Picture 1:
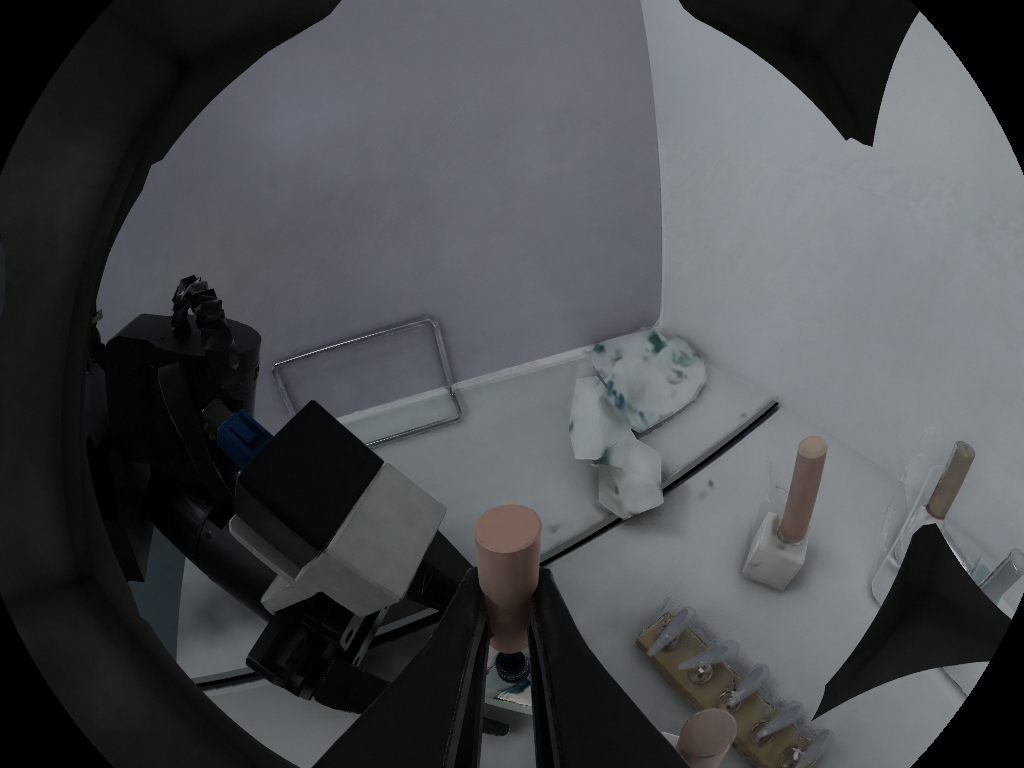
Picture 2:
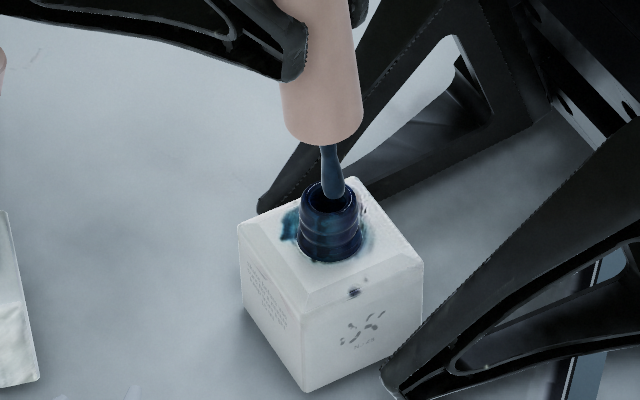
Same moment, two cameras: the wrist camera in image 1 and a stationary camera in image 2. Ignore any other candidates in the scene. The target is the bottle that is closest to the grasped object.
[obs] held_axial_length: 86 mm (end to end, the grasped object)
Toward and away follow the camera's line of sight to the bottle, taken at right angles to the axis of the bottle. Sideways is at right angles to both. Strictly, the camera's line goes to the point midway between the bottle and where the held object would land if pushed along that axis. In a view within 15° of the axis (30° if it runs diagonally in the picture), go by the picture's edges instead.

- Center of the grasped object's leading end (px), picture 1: (509, 653)
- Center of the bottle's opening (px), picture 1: (510, 660)
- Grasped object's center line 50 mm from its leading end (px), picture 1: (508, 600)
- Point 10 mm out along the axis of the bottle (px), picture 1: (506, 653)
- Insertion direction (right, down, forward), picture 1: [0.11, 0.84, 0.53]
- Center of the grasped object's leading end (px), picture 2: (334, 194)
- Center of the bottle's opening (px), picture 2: (328, 197)
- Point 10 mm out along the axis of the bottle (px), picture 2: (327, 163)
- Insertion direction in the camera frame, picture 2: [0.02, 0.67, 0.74]
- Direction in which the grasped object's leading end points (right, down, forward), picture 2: [0.09, 0.61, 0.79]
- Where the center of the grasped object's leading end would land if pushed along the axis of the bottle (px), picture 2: (334, 203)
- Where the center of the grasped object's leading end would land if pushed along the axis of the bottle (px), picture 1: (510, 655)

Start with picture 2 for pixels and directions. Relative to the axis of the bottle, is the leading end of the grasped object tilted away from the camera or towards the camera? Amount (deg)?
Away, 5°

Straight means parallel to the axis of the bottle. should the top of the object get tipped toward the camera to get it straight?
no

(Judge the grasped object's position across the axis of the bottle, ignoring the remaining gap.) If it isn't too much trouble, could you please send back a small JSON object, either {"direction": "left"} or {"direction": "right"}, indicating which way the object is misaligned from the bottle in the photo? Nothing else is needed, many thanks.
{"direction": "right"}

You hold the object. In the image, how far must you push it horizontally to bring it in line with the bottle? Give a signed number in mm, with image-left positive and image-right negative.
+1.3 mm

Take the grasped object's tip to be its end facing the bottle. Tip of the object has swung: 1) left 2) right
2

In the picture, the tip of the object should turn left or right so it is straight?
left

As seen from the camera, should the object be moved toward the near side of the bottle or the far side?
far

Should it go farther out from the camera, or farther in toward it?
Farther out from the camera, 1.6 mm.
